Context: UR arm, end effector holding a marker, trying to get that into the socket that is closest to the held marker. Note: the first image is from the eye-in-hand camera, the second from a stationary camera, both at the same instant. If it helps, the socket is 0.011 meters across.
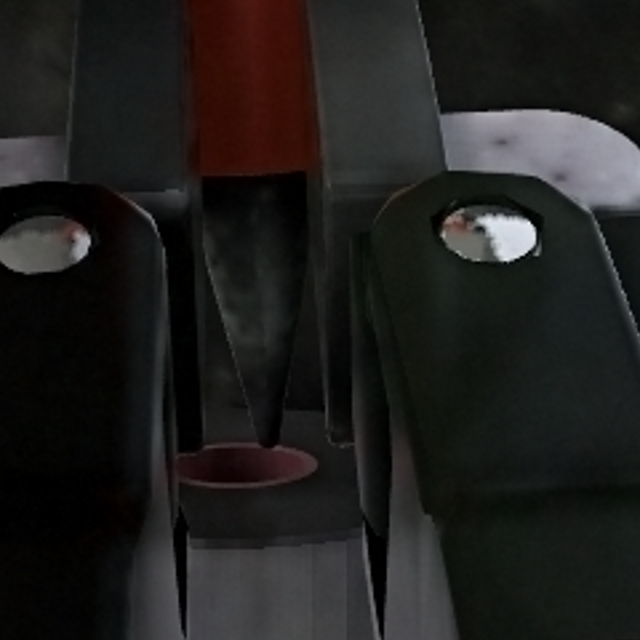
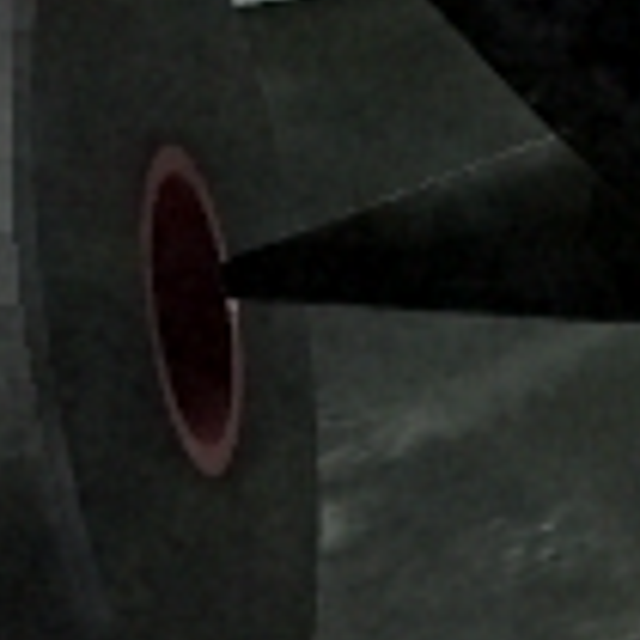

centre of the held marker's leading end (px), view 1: (269,447)
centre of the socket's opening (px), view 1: (236,464)
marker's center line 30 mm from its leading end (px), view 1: (246,67)
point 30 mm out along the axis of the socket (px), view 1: (231,92)
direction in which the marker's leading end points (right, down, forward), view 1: [0.06, 0.98, 0.19]
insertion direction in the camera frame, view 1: [0.01, 0.98, 0.20]
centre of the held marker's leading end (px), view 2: (219,281)
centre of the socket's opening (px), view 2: (193,309)
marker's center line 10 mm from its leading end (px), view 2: (477,241)
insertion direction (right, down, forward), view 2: [-0.99, 0.14, -0.02]
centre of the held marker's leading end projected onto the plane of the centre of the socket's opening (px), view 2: (167,288)
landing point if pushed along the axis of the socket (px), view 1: (269,471)

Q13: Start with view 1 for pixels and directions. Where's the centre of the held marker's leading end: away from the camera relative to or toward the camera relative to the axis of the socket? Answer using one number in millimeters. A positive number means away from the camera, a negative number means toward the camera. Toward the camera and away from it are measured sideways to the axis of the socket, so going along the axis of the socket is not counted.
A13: -2.3

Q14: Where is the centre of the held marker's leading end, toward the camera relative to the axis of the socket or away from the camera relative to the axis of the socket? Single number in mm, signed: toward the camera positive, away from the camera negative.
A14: 2.3

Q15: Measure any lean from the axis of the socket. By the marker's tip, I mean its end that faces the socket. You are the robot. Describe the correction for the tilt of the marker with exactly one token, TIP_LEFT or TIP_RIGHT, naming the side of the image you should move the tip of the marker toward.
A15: TIP_LEFT

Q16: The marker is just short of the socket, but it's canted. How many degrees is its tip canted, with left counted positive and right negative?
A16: -3°

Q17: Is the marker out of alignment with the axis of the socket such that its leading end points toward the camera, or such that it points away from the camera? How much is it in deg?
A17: toward, 1°

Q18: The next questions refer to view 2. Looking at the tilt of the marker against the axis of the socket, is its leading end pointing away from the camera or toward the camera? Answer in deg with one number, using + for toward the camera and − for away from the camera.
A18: 3

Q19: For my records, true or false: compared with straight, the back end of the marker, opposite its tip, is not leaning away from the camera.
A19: False

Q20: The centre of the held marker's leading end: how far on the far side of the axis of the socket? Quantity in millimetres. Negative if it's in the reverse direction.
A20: -3.3
